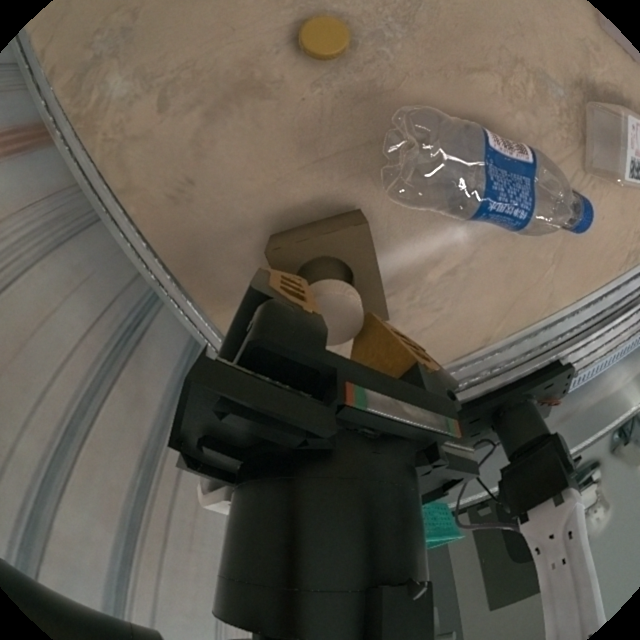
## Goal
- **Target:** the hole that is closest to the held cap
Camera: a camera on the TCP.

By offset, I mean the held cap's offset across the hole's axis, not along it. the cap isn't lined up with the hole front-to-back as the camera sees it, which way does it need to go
forward, toward the camera
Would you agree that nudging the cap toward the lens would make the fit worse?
No
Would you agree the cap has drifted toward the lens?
No
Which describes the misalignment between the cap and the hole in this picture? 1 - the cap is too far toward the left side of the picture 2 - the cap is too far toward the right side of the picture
2
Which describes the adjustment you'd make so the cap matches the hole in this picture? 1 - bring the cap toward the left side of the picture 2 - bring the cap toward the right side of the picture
1
